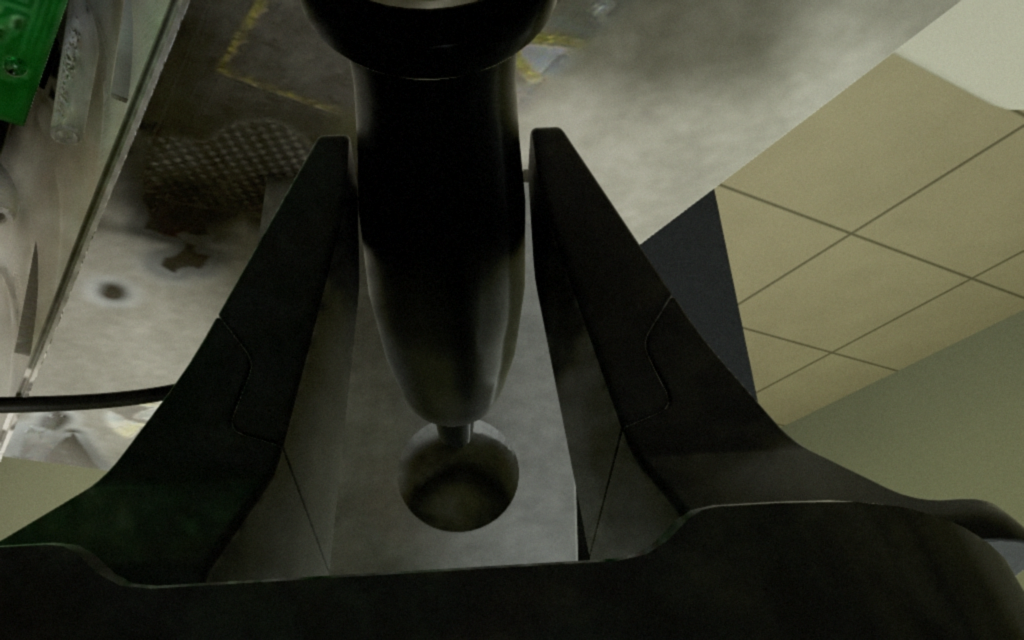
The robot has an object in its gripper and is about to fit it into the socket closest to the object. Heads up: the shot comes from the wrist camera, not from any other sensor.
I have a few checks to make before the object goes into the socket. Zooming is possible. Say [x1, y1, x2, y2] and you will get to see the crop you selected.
[270, 250, 640, 620]
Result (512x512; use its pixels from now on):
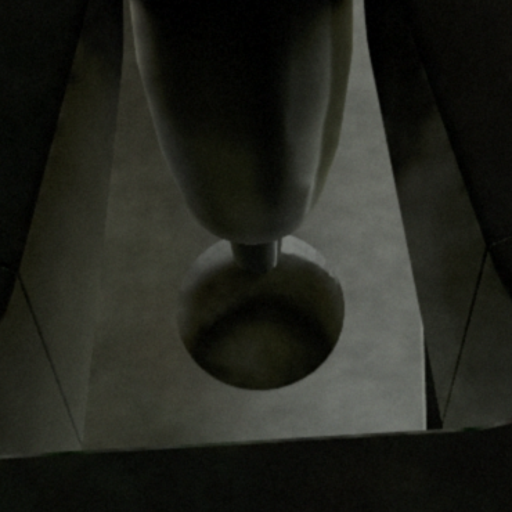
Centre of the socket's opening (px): (260, 308)
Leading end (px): (256, 251)
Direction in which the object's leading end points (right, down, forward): [-0.03, 0.47, 0.88]
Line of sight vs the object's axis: 22 degrees
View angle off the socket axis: 20 degrees
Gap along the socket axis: 18.6 mm
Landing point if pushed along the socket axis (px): (258, 295)
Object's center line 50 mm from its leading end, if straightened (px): (250, 90)
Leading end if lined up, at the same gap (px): (259, 264)
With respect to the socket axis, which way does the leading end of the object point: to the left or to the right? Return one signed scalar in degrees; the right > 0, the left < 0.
0
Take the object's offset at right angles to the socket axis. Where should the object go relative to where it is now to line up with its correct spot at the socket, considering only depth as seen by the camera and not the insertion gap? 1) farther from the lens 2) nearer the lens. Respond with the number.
2
